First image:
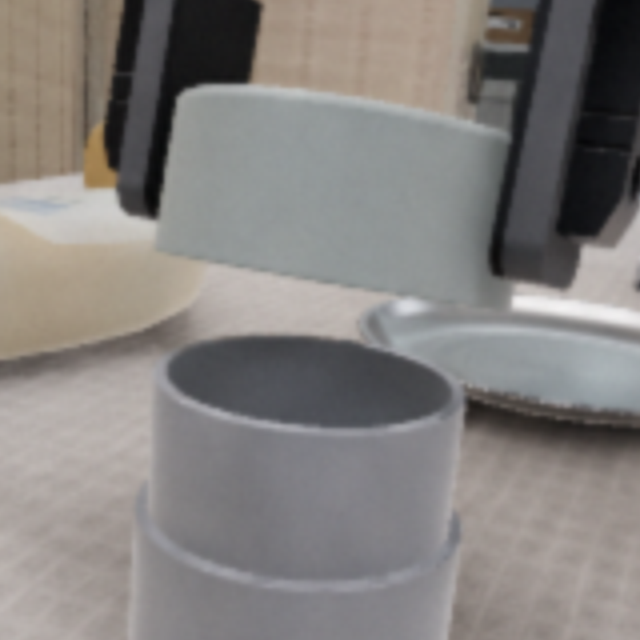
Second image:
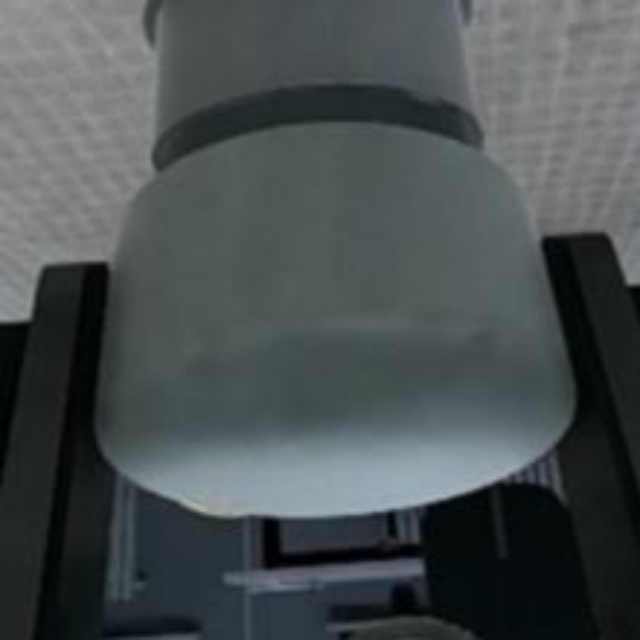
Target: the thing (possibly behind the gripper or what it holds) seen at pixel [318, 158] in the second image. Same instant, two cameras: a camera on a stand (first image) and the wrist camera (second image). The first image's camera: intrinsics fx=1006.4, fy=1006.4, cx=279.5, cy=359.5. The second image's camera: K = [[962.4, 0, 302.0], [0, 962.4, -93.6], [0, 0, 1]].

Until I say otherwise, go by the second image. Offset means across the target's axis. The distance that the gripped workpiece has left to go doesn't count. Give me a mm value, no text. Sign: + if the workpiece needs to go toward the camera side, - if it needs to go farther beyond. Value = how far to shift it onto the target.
-4.6
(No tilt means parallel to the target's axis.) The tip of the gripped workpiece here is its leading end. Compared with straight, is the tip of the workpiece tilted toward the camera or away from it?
The tip is tilted 12° away from the camera.
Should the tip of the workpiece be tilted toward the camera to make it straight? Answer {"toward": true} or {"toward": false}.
{"toward": true}
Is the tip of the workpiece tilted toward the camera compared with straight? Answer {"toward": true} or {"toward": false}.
{"toward": false}
